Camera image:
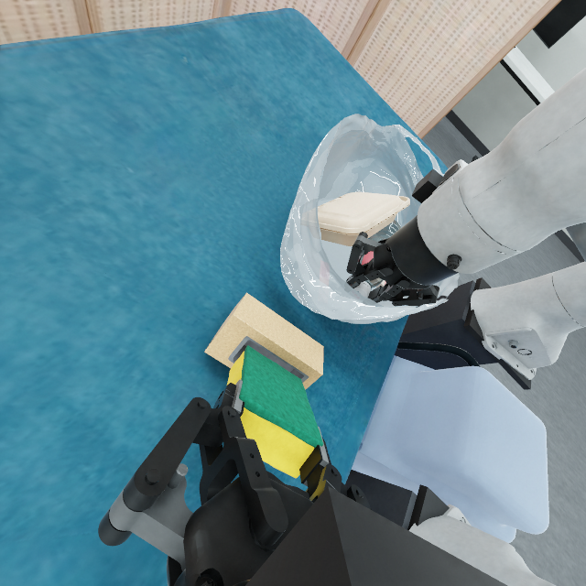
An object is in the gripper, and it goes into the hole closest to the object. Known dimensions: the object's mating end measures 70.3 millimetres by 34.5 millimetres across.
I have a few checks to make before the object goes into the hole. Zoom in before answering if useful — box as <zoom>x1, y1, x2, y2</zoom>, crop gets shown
<zoom>120, 250, 370, 500</zoom>
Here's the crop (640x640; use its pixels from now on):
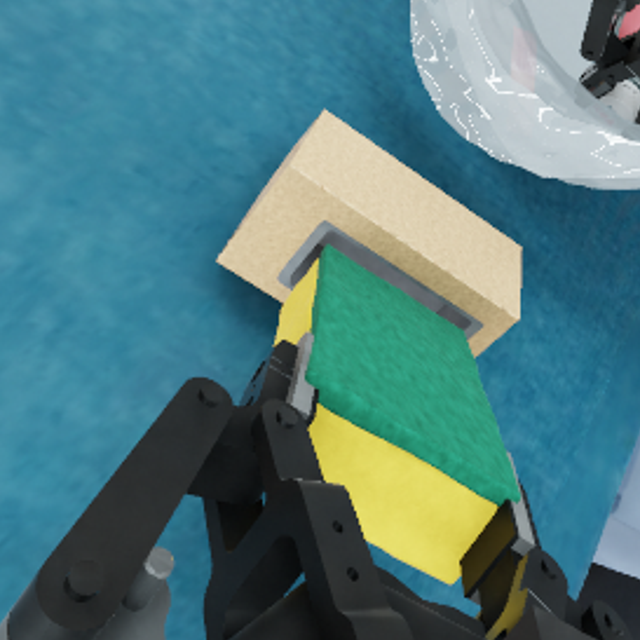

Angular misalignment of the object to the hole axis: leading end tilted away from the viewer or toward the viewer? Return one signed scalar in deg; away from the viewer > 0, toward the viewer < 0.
+21

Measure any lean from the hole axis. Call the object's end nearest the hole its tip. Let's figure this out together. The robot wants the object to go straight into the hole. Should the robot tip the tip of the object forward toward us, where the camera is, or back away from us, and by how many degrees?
Forward toward us, 21 degrees.

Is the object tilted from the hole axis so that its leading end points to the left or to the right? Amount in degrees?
Left, 9°
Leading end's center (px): (373, 319)
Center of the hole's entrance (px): (378, 302)
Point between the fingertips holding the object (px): (391, 419)
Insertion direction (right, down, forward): [0.12, -0.43, 0.89]
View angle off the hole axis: 44°
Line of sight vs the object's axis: 26°
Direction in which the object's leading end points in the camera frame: [-0.13, -0.14, 0.98]
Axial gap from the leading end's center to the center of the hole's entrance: 8.5 mm
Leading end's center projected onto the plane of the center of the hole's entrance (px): (377, 304)
